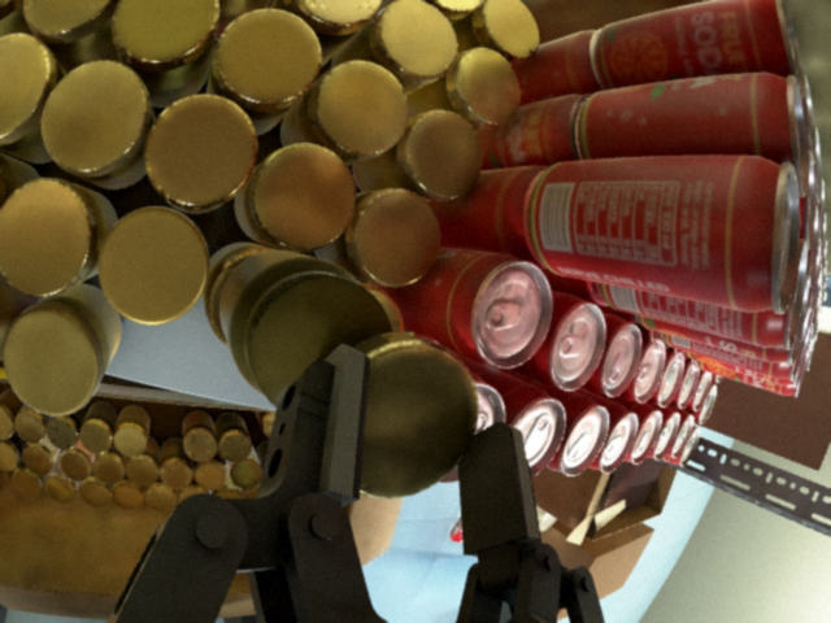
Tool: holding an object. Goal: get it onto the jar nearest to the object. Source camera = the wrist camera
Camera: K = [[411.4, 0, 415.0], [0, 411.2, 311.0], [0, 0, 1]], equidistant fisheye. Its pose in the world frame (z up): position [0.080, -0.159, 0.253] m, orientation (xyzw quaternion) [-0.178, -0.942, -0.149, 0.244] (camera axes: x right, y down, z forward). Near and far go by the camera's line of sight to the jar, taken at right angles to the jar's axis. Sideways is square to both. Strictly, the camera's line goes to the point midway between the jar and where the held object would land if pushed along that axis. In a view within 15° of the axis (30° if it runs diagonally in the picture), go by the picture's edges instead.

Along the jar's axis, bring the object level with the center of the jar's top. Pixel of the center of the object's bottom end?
[383, 404]
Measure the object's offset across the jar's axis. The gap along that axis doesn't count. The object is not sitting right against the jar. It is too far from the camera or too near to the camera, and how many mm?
Too far from the camera, by 27.0 mm.
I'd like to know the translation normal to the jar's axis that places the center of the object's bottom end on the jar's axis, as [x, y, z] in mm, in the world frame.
[10.5, -24.9, 0.0]
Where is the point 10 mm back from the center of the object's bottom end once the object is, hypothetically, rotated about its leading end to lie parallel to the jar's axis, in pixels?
[410, 427]
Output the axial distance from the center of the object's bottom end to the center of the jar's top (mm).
7.0 mm
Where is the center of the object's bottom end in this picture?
[393, 413]
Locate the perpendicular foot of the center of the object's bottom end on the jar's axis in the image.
[334, 360]
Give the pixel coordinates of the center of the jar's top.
[326, 352]
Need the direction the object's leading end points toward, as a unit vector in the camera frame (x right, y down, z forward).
[-0.43, -0.13, 0.89]
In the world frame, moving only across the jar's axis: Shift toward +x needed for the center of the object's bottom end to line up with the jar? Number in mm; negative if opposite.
10.5
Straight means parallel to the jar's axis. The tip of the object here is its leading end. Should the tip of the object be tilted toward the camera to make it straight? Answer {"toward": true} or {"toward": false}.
{"toward": true}
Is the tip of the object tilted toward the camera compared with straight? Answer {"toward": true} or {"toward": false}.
{"toward": false}
